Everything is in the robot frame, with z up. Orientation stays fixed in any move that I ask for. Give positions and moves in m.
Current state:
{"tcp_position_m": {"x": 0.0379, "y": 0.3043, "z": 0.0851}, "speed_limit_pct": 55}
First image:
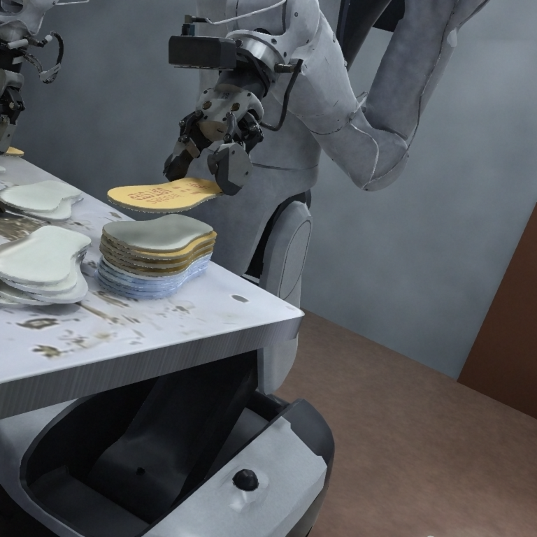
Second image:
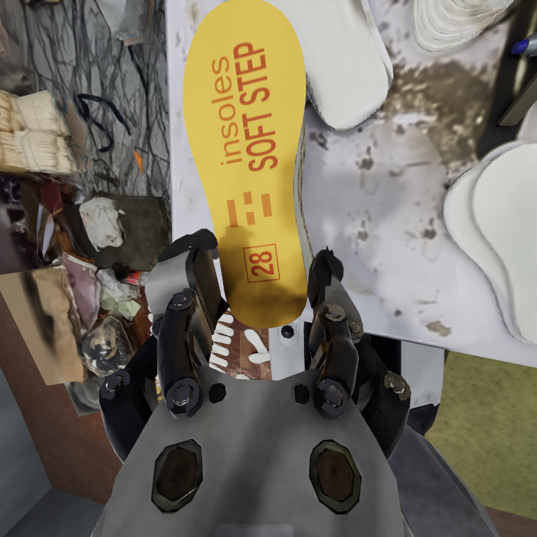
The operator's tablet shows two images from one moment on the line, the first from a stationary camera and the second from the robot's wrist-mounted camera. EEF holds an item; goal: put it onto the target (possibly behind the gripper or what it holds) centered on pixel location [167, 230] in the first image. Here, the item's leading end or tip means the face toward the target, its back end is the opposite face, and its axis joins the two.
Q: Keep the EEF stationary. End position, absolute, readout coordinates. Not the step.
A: {"x": 0.0379, "y": 0.3043, "z": 0.0851}

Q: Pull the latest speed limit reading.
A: 55%
